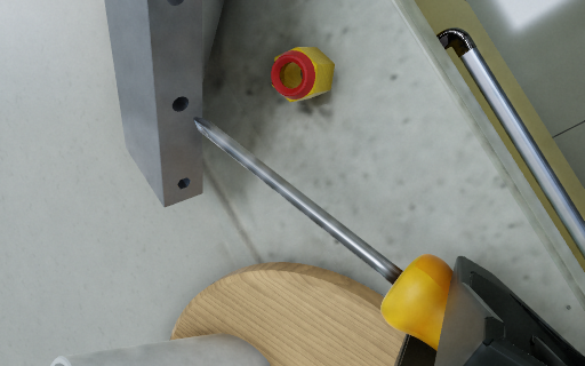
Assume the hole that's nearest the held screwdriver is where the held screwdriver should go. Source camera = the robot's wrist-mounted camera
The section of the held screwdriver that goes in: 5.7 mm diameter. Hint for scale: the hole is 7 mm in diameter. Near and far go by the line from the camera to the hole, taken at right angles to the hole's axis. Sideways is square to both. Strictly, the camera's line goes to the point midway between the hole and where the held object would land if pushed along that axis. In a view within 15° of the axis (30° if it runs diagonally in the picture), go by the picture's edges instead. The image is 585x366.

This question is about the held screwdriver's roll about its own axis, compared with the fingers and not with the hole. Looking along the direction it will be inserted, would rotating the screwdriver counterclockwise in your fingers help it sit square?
No
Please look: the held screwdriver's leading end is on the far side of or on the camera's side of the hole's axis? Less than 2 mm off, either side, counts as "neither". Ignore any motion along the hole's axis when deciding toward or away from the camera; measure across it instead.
Far side
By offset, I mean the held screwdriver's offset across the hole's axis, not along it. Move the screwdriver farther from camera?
No
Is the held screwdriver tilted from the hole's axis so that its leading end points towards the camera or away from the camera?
Towards
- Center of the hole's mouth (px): (180, 104)
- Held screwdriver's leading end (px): (194, 117)
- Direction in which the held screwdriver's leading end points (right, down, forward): [-0.73, -0.56, 0.39]
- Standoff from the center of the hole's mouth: 2.7 mm
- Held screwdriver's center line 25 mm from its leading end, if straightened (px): (224, 155)
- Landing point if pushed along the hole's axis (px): (191, 114)
